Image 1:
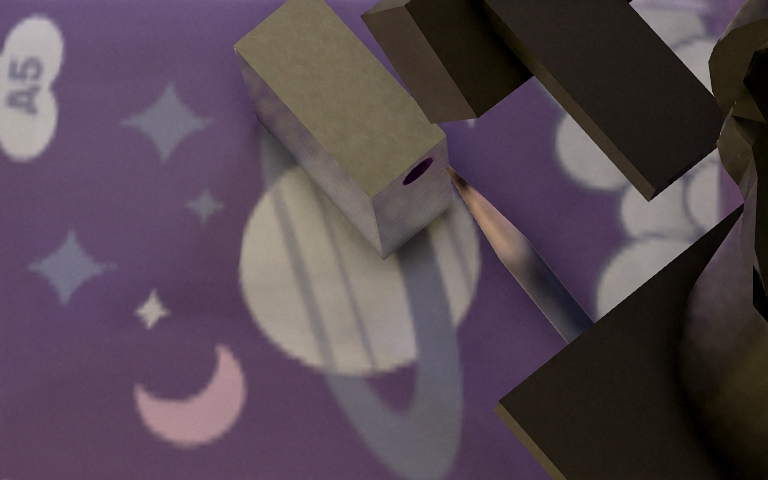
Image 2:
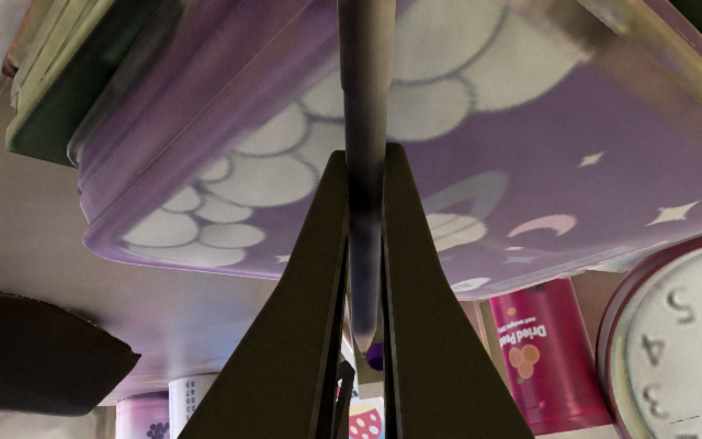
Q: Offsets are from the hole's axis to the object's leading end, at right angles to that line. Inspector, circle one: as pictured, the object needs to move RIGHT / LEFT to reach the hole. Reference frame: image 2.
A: Right
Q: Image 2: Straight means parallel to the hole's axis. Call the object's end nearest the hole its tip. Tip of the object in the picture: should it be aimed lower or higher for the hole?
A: higher
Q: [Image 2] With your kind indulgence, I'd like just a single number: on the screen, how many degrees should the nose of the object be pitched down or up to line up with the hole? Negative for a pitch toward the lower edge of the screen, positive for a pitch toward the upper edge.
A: +11°
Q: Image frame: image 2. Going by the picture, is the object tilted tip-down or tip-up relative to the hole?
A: tip-down
